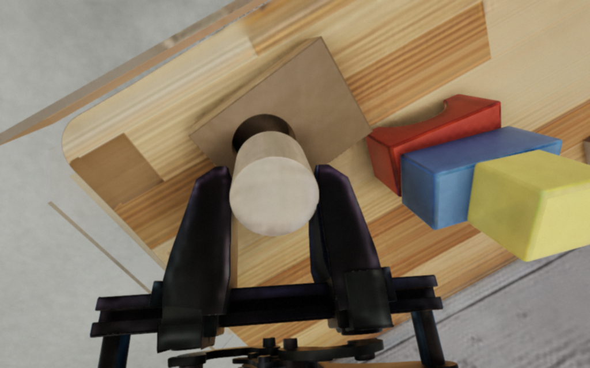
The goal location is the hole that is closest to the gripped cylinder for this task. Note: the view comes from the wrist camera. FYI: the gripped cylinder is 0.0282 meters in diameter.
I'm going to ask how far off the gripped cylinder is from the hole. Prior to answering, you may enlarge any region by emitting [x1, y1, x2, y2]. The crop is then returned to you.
[170, 70, 330, 230]
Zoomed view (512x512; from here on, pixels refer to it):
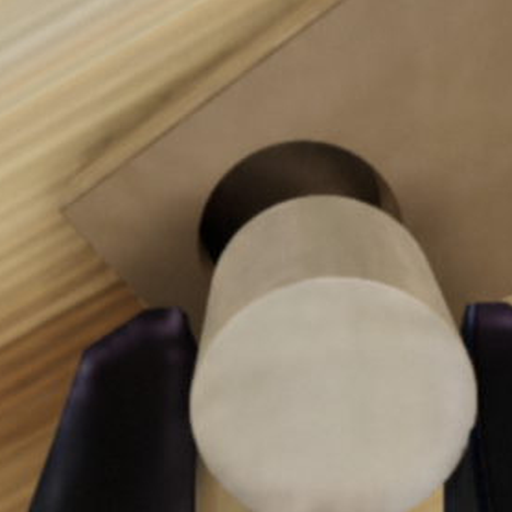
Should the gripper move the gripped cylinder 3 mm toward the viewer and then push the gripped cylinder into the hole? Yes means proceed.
No. Tilt the gripped cylinder's tail end 5° to the right, pivoting on its leading end. Then make that move, and push it straight in.
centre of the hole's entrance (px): [303, 245]
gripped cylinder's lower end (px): [323, 303]
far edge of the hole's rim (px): [338, 333]
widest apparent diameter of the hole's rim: 207 px
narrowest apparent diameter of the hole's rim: 199 px
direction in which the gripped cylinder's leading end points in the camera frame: [-0.11, -0.42, 0.90]
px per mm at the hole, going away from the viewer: 6.9
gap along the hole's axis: 15 mm
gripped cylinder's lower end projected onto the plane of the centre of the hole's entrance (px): [309, 267]
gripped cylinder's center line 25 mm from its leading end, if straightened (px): [356, 386]
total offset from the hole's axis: 3 mm
